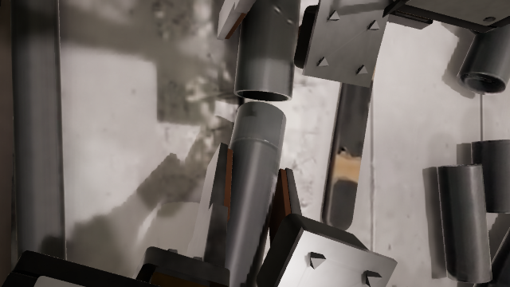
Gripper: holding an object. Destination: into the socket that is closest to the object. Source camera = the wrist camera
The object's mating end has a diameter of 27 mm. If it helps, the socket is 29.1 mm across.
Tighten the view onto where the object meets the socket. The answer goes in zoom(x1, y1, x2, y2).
zoom(120, 7, 400, 287)
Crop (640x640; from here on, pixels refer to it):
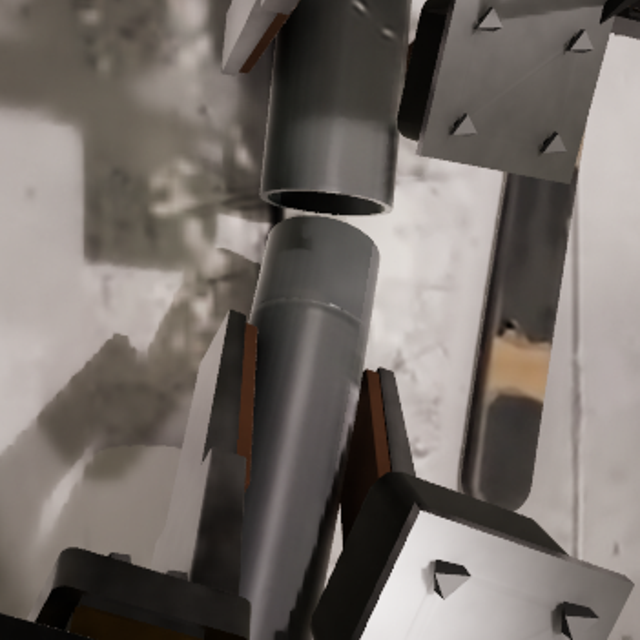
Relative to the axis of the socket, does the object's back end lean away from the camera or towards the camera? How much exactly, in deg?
towards, 27°
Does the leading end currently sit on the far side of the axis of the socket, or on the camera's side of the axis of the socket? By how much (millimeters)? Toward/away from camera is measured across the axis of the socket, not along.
Unclear from this view: probably between 17.0 mm to the camera's side and 6.0 mm to the camera's side. I'd look again from closer, or from another side.
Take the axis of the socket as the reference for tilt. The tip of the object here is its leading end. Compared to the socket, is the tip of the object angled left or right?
Right.
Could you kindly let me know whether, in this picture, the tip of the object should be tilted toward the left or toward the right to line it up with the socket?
The tip should be tilted toward the left.
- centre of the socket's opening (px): x=326, y=201
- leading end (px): x=323, y=250
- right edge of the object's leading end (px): x=380, y=261
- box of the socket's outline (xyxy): [267, 189, 385, 213]
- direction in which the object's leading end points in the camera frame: [0.19, -0.84, 0.50]
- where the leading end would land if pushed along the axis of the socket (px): x=329, y=194
